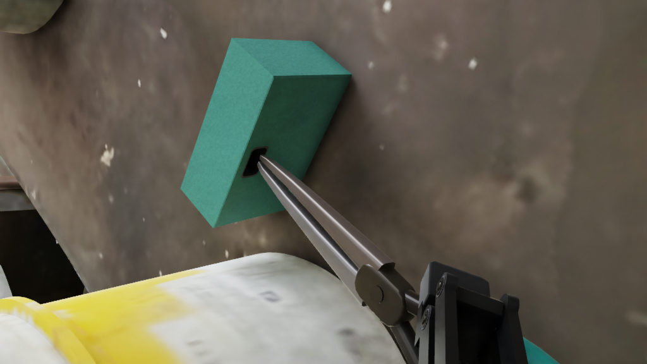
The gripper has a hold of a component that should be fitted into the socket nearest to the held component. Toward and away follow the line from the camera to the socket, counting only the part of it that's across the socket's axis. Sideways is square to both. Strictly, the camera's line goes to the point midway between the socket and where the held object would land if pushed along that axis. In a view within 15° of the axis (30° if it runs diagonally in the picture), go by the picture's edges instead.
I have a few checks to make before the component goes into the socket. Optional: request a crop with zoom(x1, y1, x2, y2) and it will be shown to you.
zoom(200, 90, 330, 220)
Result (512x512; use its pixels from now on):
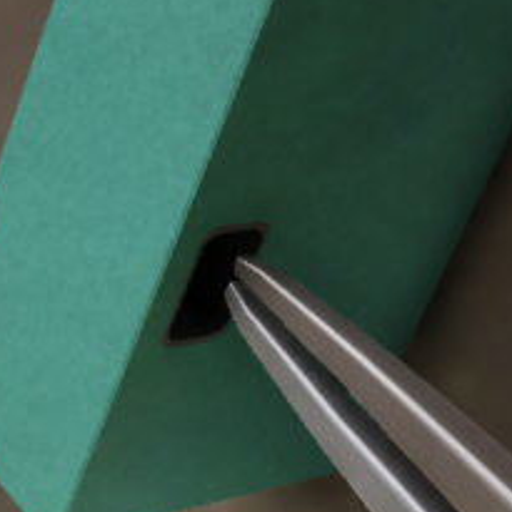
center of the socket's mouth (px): (215, 285)
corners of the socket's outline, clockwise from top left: (208, 235), (267, 226), (222, 332), (164, 343)

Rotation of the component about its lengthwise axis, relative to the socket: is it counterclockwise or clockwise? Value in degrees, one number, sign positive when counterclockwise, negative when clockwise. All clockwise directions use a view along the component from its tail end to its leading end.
-2
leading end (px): (238, 276)
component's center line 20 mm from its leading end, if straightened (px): (349, 391)
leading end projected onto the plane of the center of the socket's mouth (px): (213, 250)

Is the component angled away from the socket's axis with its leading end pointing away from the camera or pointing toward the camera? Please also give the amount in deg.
away, 11 deg
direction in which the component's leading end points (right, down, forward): [-0.56, -0.54, 0.62]
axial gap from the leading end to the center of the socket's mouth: 4.7 mm
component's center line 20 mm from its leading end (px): (334, 376)
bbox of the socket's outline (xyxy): [164, 226, 267, 343]

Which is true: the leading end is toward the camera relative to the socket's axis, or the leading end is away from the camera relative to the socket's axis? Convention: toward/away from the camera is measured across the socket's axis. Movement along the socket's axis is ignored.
toward

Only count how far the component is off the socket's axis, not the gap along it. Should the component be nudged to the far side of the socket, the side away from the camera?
Yes
